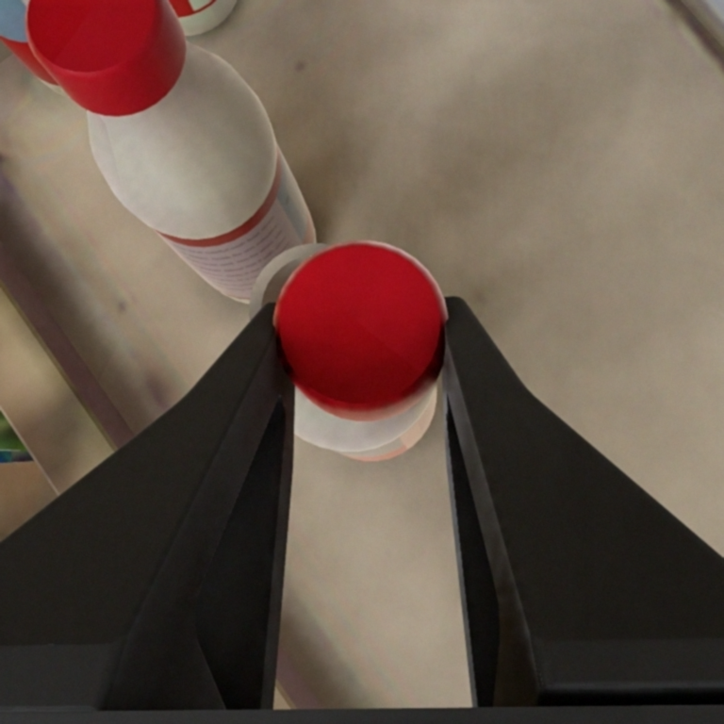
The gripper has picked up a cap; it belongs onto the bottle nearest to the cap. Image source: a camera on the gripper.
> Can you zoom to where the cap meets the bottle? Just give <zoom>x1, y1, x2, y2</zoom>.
<zoom>210, 190, 650, 630</zoom>
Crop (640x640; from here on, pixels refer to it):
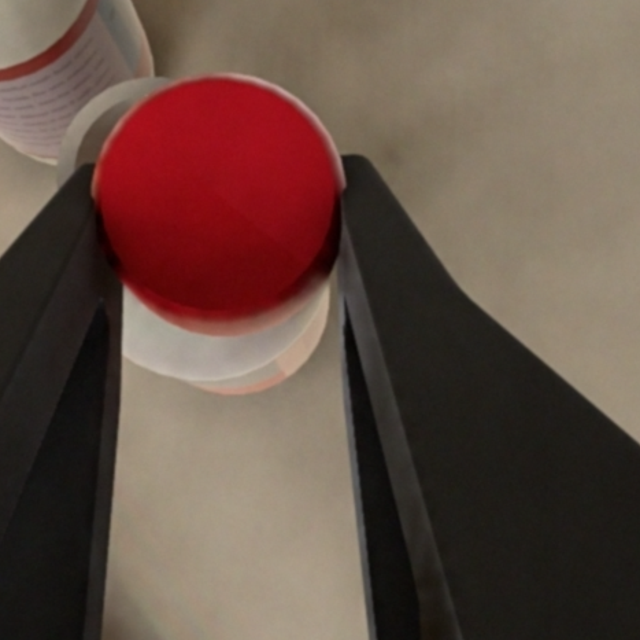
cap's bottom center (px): [225, 218]
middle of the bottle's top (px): [151, 170]
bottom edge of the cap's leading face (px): [225, 337]
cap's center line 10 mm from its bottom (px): [219, 201]
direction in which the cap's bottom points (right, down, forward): [0.06, 0.14, 0.99]
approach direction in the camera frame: [0.08, 0.14, 0.99]
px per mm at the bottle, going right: 9.0
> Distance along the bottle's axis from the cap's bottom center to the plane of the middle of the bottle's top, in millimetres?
Can't tell exactly when looking along the axis: roughly 0 to 11 mm. A side view would settle it.
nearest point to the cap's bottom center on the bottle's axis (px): [147, 164]
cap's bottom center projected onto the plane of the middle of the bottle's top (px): [227, 223]
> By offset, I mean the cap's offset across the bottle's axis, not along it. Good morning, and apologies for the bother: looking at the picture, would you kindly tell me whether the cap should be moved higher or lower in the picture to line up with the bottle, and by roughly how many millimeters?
Higher, by 6.0 mm
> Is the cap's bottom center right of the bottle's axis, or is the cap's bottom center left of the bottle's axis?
right
